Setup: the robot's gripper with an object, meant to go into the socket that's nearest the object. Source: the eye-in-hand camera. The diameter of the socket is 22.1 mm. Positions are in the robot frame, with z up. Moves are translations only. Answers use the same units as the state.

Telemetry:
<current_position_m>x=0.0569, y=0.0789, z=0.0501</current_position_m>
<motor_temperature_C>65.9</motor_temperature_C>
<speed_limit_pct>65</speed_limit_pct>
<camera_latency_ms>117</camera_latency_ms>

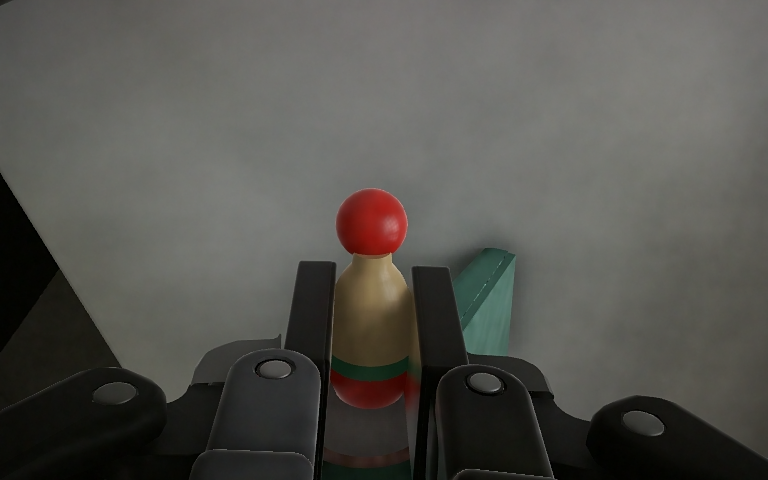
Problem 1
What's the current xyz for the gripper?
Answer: x=0.0569, y=0.0789, z=0.0501

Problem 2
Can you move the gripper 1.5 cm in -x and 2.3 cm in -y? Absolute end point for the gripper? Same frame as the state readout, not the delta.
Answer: x=0.0419, y=0.0559, z=0.0501
